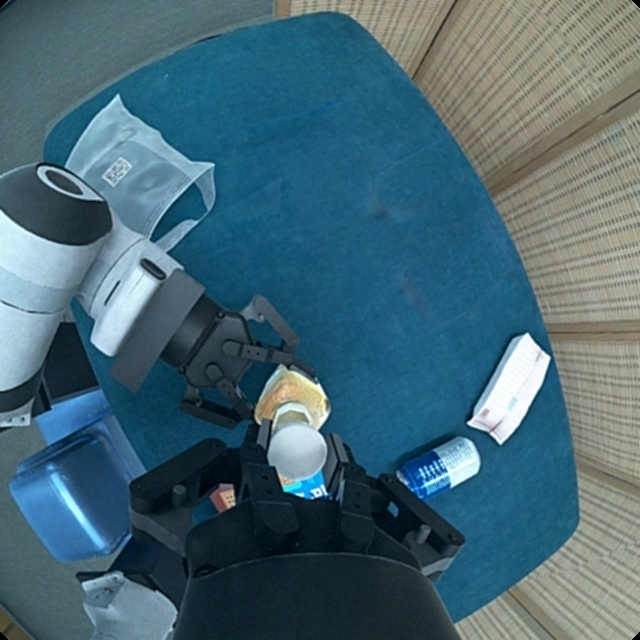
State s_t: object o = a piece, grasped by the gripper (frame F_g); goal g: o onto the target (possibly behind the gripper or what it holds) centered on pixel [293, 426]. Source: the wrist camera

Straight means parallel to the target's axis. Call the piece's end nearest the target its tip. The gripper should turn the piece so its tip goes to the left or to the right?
So the tip goes to the right.
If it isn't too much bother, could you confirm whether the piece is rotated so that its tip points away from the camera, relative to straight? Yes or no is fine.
Yes
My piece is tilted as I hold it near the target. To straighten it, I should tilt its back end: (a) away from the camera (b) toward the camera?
a
